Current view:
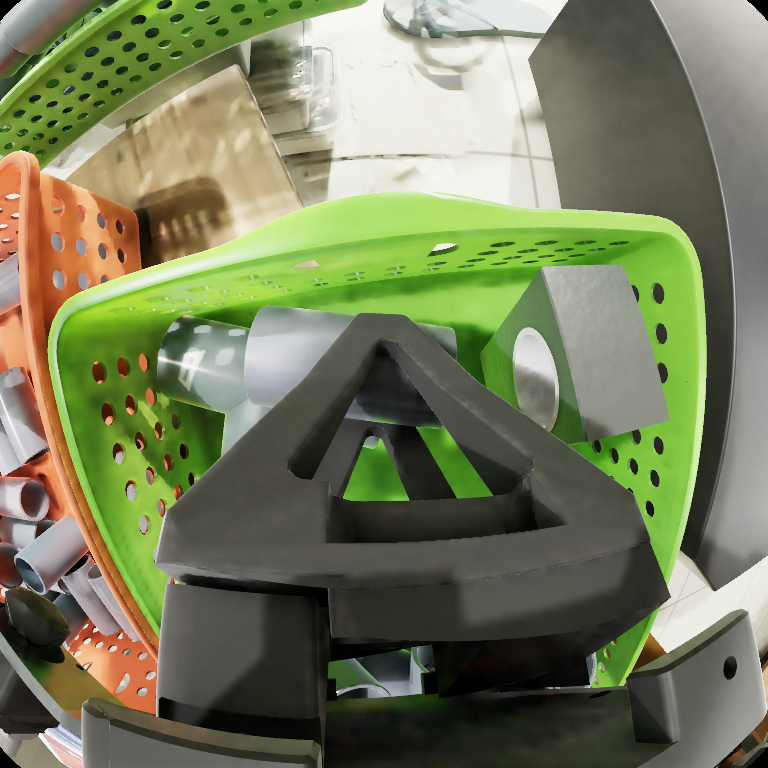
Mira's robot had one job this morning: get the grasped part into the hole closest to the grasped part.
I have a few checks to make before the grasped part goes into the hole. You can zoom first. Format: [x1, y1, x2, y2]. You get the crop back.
[200, 180, 630, 610]
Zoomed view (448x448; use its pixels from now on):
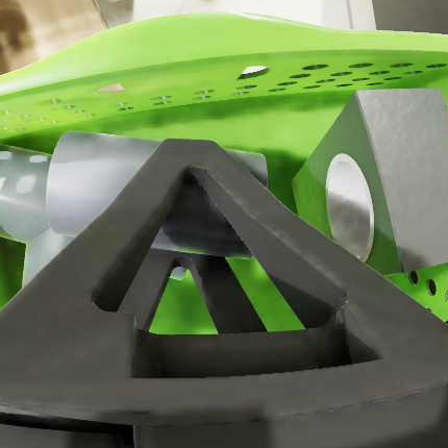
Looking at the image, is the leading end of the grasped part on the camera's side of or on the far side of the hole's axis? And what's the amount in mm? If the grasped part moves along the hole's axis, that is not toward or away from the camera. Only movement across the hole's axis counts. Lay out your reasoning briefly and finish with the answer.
Leading end at [254, 206], hole at [347, 210]
Gap along the axis ≈ 30.9 mm
Pushed straight in, it lands at [351, 192]
Its miss has a component of 6.9 px towards the camera
Scale that way ≈ 1.29 px/mm
Offset = 6.9 / 1.29 = 5.3 mm
Answer: 5.3 mm to the camera's side
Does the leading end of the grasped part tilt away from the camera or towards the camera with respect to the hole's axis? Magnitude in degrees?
2° away
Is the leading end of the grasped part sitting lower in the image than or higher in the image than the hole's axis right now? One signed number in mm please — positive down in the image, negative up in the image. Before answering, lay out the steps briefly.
Leading end at [254, 206], hole at [347, 210]
Gap along the axis ≈ 30.9 mm
Pushed straight in, it lands at [351, 192]
Its miss has a component of 16.9 px up in the image
Scale that way ≈ 3.21 px/mm
Offset = 16.9 / 3.21 = 5.3 mm
Answer: -5.3
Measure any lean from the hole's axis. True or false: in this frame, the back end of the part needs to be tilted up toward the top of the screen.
False
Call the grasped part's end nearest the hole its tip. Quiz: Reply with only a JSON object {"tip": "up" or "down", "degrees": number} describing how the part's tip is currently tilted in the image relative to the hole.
{"tip": "down", "degrees": 15}
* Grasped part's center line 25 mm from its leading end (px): [168, 195]
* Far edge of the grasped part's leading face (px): [245, 208]
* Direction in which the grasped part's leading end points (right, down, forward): [0.99, 0.13, 0.03]
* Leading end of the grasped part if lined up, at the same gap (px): [254, 224]
